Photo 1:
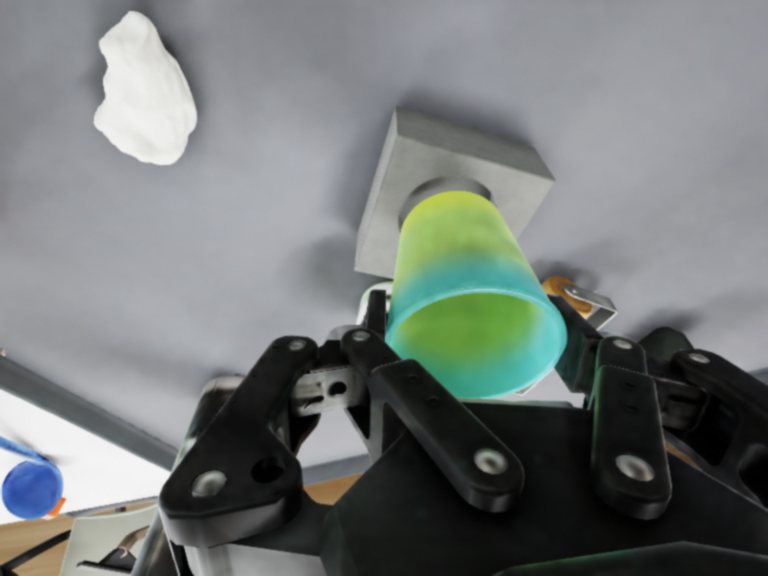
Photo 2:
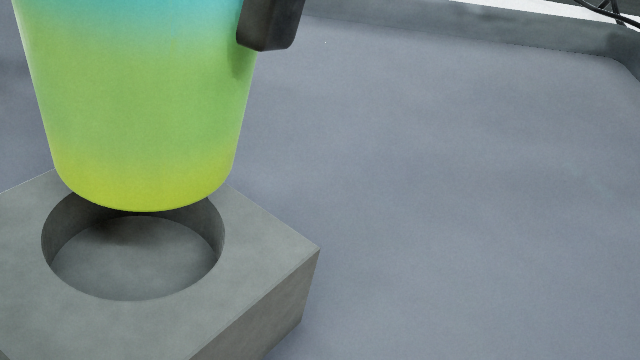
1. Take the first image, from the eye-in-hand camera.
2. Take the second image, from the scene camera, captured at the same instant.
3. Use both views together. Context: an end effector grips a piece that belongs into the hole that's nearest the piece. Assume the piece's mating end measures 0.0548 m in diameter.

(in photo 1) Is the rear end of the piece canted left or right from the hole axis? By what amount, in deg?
1° left
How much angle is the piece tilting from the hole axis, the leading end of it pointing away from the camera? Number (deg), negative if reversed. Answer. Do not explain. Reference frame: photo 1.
1
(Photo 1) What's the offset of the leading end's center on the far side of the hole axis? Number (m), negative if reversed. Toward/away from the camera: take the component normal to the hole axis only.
-0.008
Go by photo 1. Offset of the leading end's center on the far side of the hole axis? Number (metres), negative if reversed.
-0.008
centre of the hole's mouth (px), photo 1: (447, 220)
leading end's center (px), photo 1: (451, 234)
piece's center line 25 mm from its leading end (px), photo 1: (456, 266)
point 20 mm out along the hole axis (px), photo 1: (451, 242)
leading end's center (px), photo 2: (146, 158)
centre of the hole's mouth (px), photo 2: (136, 231)
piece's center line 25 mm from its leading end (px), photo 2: (146, 86)
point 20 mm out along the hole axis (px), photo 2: (136, 183)
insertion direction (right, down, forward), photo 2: [-0.18, 0.76, 0.62]
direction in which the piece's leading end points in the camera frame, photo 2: [-0.17, 0.77, 0.62]
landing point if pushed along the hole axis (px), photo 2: (146, 215)
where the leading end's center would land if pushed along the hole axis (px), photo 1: (446, 209)
